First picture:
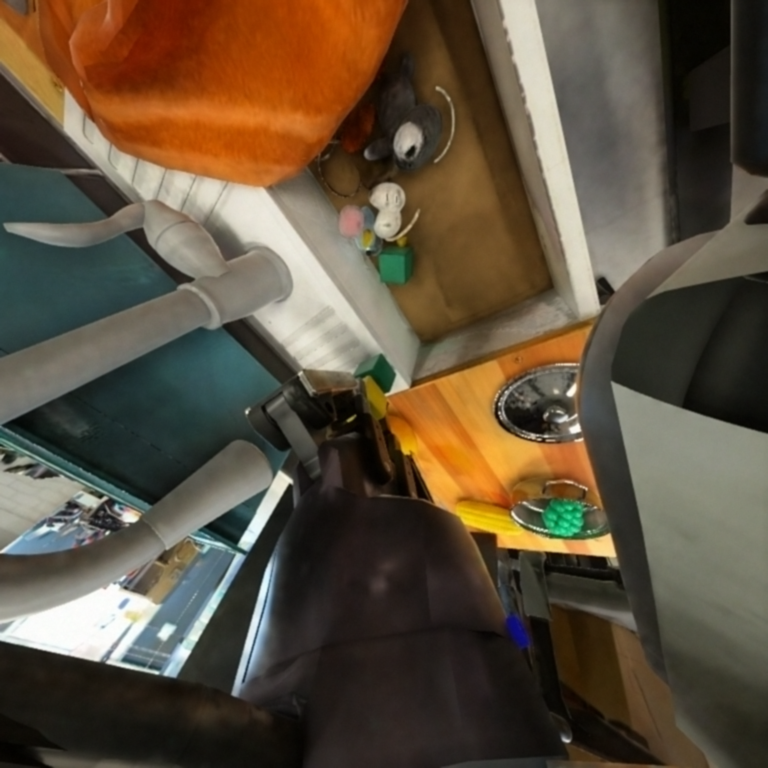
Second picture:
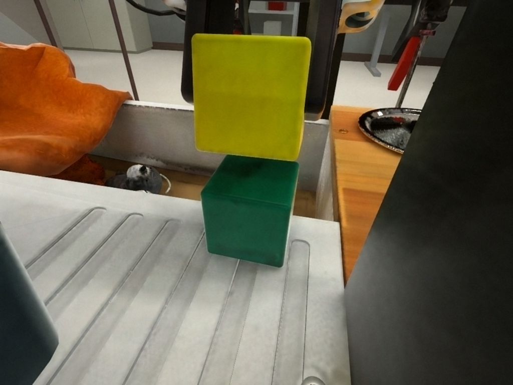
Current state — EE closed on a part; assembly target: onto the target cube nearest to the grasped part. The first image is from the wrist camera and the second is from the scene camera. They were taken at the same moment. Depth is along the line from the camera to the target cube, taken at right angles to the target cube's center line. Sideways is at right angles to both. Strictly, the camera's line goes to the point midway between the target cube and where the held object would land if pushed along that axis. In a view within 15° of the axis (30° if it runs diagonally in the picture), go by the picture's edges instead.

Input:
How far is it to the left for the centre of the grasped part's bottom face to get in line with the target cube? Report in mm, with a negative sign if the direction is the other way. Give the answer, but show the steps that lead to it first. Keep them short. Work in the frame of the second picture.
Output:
Leading end at (254, 146), target cube at (254, 174)
Gap along the axis ≈ 10.8 mm
Pushed straight on, it lands at (254, 174)
Its miss has a component of 0.4 px to the left
Scale that way ≈ 2.86 px/mm
Offset = 0.4 / 2.86 = 0.1 mm
Answer: -0.1
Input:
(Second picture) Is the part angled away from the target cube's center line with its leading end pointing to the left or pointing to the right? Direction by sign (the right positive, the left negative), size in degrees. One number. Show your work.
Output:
Leading end at (254, 146)
20 mm back along its center line: (258, 79)
If it were straight, that would be at (256, 81)
The difference has a component of 2.2 px to the right
At about 3.48 px/mm, that's 2.2 / 3.48 = 0.6 mm
Its rear end leans asin(0.6 / 20) = 2° that way, so its leading end points to the left
Answer: -2
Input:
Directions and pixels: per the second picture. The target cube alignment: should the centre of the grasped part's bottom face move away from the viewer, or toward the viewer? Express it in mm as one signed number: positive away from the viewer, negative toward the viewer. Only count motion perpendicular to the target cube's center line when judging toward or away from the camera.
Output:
0.0
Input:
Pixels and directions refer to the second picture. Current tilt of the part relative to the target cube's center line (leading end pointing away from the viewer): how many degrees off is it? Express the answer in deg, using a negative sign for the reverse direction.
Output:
-15
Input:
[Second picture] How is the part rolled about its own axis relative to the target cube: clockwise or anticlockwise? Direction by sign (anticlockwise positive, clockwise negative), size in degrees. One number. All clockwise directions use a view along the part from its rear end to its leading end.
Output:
1
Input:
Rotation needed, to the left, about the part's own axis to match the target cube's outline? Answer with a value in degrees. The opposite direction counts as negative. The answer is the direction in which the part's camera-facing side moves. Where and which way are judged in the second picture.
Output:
1
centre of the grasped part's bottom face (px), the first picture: (365, 393)
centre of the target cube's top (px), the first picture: (369, 386)
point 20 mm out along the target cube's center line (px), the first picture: (362, 400)
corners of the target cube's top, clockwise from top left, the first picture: (349, 379), (372, 369), (390, 393), (366, 400)
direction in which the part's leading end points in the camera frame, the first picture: [0.08, -0.52, 0.85]
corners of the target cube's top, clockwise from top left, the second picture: (227, 150), (300, 160), (291, 207), (198, 192)
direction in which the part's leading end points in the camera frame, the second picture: [-0.06, 0.93, 0.37]
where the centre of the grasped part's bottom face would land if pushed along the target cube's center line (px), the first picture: (369, 386)
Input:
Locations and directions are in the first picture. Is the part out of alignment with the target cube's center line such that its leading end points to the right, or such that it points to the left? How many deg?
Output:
left, 7 degrees
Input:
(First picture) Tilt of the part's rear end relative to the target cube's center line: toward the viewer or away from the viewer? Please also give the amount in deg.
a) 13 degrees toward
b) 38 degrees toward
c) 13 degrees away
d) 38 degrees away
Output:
a
